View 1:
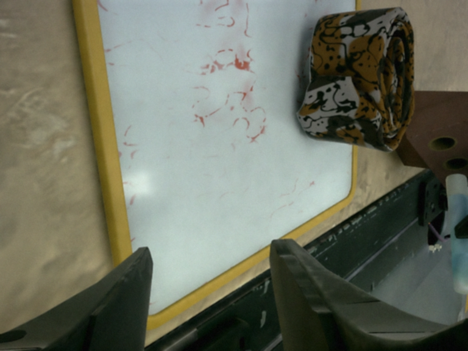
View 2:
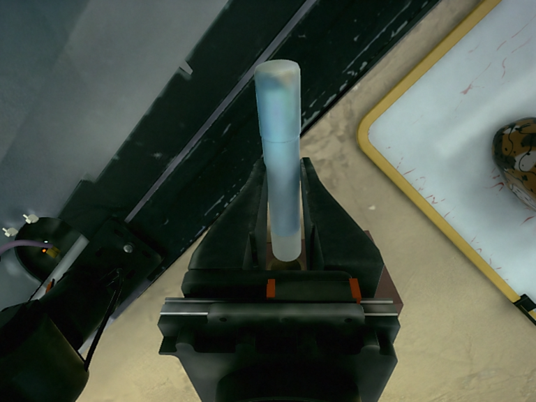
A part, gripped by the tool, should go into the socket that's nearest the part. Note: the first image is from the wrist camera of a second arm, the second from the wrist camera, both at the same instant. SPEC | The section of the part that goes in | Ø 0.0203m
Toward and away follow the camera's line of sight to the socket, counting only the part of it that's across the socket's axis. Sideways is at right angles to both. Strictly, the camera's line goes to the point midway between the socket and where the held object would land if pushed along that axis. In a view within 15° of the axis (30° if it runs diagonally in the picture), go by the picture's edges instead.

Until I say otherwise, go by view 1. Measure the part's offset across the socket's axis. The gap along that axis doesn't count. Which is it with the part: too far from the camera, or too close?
Too close to the camera, 2 mm.
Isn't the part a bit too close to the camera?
Yes
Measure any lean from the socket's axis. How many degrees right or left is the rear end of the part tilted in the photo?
4° left.
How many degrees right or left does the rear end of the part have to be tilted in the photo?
4° right.
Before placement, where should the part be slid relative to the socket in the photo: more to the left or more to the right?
It should be slid more to the right.
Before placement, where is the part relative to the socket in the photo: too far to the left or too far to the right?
It's too far to the left.
